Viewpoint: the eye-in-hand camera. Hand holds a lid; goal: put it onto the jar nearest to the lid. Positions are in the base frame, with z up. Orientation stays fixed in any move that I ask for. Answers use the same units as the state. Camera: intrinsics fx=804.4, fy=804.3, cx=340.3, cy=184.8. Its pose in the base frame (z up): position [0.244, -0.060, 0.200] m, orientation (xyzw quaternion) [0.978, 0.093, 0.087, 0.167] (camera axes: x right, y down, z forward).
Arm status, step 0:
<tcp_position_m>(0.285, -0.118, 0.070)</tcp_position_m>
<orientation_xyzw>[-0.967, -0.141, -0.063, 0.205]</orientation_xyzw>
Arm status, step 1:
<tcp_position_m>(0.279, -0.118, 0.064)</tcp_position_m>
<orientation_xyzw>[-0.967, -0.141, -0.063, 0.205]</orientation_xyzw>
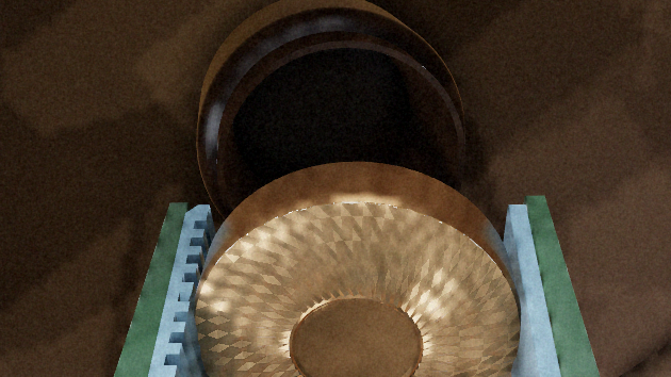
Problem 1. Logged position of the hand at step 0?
(0.285, -0.118, 0.070)

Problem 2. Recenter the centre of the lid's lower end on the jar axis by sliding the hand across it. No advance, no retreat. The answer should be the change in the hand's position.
(-0.005, 0.019, 0.000)
